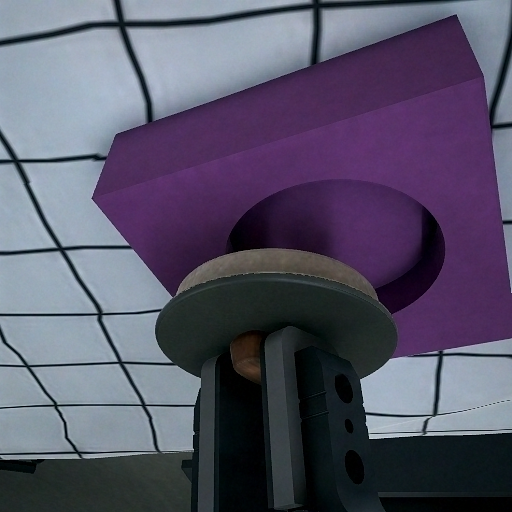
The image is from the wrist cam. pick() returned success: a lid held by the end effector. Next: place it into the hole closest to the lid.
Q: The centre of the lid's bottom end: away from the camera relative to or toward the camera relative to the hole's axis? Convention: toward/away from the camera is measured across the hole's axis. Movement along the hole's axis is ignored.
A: Toward
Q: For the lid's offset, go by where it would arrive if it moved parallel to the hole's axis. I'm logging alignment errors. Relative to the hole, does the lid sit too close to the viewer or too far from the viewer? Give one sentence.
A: It sits too close to the viewer.
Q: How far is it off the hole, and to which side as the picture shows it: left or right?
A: 16 mm to the left
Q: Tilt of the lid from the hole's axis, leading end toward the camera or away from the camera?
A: Toward
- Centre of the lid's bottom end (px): (276, 306)
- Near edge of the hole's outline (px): (336, 179)
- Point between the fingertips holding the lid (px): (271, 380)
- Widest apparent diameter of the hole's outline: 220 px
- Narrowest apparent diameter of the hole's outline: 147 px
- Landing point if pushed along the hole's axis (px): (277, 261)
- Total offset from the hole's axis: 16 mm
